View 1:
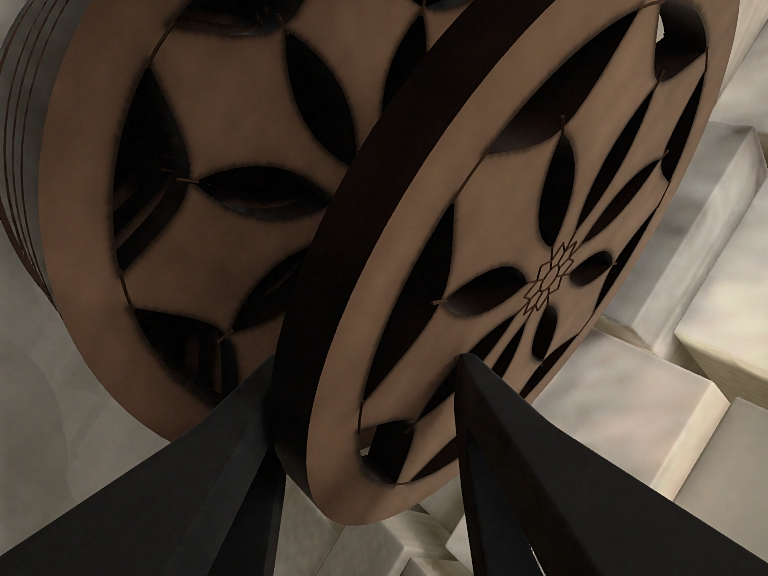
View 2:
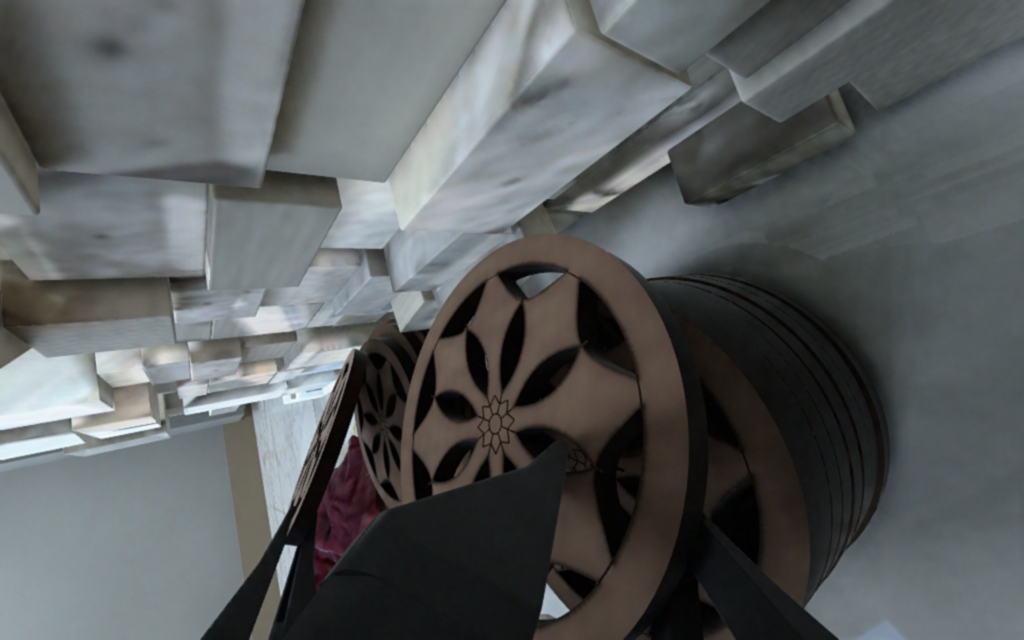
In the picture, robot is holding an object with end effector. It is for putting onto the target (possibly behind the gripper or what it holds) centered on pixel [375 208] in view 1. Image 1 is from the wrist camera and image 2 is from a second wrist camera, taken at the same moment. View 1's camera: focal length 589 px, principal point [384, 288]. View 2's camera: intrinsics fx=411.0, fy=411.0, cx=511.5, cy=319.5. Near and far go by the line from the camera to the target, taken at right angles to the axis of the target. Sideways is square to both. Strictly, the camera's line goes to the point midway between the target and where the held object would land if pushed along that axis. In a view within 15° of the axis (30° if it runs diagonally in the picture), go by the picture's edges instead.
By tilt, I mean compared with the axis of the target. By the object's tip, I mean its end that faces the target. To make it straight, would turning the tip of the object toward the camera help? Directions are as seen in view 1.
No
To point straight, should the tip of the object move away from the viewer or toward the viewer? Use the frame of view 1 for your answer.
away
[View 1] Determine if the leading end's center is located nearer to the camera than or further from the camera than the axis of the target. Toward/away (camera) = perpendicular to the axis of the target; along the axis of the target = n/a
Further
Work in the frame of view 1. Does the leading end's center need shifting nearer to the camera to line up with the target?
Yes
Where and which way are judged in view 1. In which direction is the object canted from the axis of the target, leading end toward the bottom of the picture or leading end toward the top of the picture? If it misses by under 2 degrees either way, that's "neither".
Up
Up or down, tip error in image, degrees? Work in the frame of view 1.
Up 9°
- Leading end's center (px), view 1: [514, 256]
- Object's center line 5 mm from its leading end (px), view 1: [532, 267]
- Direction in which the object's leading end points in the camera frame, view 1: [-0.70, -0.52, 0.49]
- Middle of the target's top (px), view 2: [591, 467]
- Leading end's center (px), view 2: [516, 425]
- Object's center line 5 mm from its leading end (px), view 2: [505, 424]
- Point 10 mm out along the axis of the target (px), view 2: [573, 476]
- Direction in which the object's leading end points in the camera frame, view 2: [0.75, 0.23, 0.62]
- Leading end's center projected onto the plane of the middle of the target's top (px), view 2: [562, 409]
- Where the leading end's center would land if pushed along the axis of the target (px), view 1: [444, 228]
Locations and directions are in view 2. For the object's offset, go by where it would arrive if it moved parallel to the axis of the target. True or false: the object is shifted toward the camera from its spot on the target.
False
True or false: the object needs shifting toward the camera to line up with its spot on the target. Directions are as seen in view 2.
True
